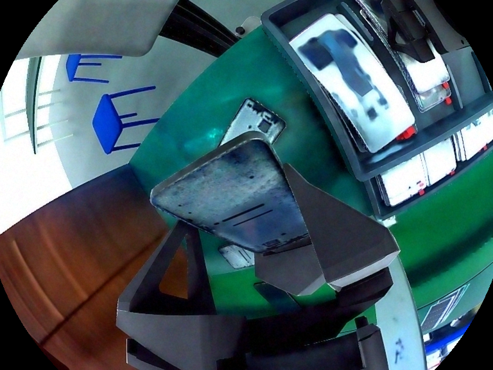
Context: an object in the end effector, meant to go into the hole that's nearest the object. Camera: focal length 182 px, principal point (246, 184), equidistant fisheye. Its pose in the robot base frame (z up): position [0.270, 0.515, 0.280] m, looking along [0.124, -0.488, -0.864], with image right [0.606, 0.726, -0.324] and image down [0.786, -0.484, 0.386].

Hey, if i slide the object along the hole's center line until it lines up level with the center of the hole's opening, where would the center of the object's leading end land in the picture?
(289, 243)

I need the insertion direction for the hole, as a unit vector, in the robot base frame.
[0.81, -0.11, -0.57]

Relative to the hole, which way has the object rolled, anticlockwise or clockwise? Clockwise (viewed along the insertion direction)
anticlockwise

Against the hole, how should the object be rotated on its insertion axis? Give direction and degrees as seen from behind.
Clockwise 8°

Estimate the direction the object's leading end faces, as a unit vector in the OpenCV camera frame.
[0.46, 0.48, 0.75]

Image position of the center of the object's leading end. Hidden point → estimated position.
(286, 242)

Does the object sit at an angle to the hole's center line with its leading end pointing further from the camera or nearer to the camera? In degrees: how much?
9 deg further

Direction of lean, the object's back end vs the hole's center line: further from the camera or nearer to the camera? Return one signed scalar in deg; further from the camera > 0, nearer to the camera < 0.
-9

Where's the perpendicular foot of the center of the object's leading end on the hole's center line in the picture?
(287, 243)

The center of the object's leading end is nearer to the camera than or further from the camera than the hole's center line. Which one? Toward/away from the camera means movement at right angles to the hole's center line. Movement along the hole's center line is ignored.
further

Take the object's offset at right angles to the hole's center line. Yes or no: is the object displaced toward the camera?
No

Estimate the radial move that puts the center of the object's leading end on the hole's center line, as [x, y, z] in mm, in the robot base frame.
[1.4, 1.3, 1.7]

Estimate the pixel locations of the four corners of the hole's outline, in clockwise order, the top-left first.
(262, 247), (321, 230), (323, 240), (263, 256)

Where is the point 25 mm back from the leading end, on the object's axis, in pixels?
(280, 237)

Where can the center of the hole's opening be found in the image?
(290, 245)
